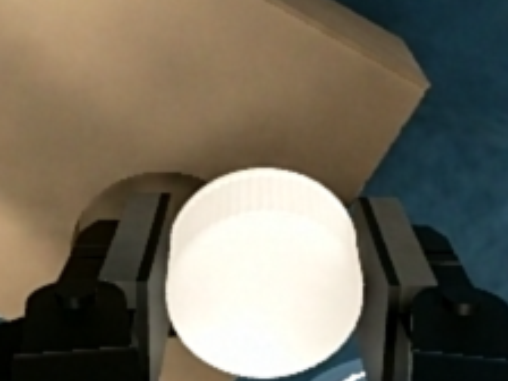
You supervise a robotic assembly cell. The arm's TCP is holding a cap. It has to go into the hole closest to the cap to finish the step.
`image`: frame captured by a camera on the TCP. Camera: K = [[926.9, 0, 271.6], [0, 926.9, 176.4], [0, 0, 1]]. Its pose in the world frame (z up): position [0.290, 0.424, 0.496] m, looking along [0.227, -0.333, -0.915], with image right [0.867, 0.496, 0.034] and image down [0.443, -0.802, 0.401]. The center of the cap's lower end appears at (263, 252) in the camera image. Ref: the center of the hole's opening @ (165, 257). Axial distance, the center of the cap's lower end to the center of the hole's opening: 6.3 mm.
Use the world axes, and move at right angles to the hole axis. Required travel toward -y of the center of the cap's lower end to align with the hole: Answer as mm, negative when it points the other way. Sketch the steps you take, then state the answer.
Move to the right ≈ -16.9 mm, along [0.90, 0.44, 0.00]
Move further from the camera ≈ 5.3 mm, along [0.44, -0.90, 0.00]
y: -16.9 × 0.44 + 5.3 × -0.9 = -12.2 mm
Answer: 12.2

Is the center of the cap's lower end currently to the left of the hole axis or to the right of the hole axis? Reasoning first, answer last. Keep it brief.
Leading end at (263, 252), hole at (165, 257)
Gap along the axis ≈ 6.3 mm
Pushed straight in, it lands at (262, 235)
Its miss has a component of 95.6 px to the right
Scale that way ≈ 5.67 px/mm
Offset = 95.6 / 5.67 = 16.9 mm
Answer: right

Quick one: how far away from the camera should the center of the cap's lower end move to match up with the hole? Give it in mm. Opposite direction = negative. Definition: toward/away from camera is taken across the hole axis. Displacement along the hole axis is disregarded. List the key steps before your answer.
Leading end at (263, 252), hole at (165, 257)
Gap along the axis ≈ 6.3 mm
Pushed straight in, it lands at (262, 235)
Its miss has a component of 26.5 px nearer to the camera
Scale that way ≈ 5.01 px/mm
Offset = 26.5 / 5.01 = 5.3 mm
Answer: 5.3

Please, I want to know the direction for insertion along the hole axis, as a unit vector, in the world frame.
[0.00, 0.00, -1.00]

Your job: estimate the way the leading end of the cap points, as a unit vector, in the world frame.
[-0.02, 0.03, -1.00]

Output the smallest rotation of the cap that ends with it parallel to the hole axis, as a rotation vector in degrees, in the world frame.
[-2, -1, 0]

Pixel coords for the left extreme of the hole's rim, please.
(70, 253)

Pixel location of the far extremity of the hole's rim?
(163, 337)

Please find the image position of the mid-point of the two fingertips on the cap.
(263, 263)

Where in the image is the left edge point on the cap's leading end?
(168, 248)

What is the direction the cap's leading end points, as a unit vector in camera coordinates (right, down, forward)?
[-0.03, -0.44, 0.90]

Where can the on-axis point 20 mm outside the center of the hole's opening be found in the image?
(156, 318)
